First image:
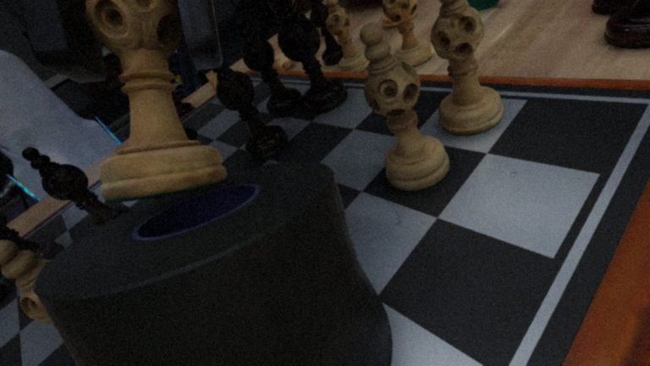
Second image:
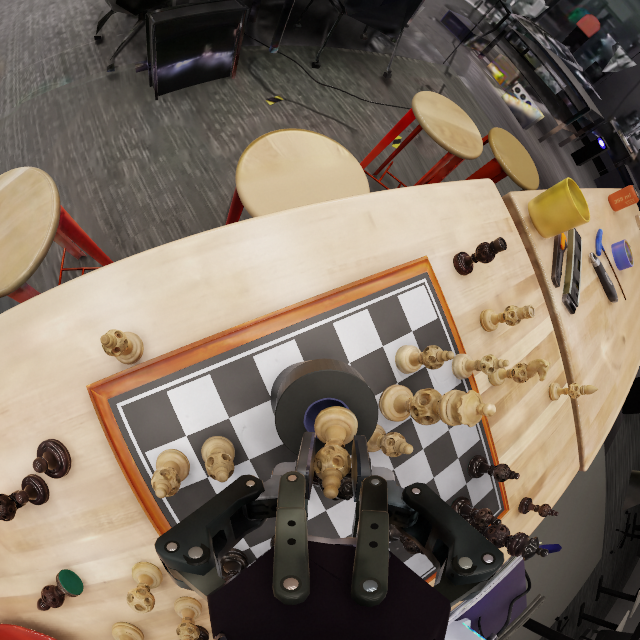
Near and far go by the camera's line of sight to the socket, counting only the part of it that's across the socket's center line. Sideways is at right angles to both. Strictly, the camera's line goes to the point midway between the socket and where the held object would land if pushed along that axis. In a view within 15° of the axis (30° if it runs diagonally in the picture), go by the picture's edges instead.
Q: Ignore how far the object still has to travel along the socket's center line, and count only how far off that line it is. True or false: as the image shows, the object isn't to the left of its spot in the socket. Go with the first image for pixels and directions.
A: False

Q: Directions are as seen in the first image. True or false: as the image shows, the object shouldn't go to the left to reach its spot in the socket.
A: True

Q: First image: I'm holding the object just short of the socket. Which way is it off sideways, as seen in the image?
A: Left.

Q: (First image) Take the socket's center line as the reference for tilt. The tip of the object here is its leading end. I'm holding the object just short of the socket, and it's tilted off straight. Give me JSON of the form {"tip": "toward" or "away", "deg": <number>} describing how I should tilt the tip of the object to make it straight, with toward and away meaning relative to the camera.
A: {"tip": "away", "deg": 5.3}

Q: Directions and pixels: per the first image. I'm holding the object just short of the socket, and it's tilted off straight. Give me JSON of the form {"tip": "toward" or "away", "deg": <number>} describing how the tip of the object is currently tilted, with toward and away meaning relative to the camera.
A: {"tip": "toward", "deg": 5.3}

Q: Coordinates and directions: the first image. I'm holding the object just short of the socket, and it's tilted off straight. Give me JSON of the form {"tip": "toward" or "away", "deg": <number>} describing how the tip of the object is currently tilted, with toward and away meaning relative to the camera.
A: {"tip": "toward", "deg": 5.3}

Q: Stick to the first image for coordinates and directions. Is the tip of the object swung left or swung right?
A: It's swung left.

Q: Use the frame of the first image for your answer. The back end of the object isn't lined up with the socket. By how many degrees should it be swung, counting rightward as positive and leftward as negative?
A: -10.5°

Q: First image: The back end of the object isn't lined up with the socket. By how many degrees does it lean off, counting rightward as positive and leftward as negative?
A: +10.5°
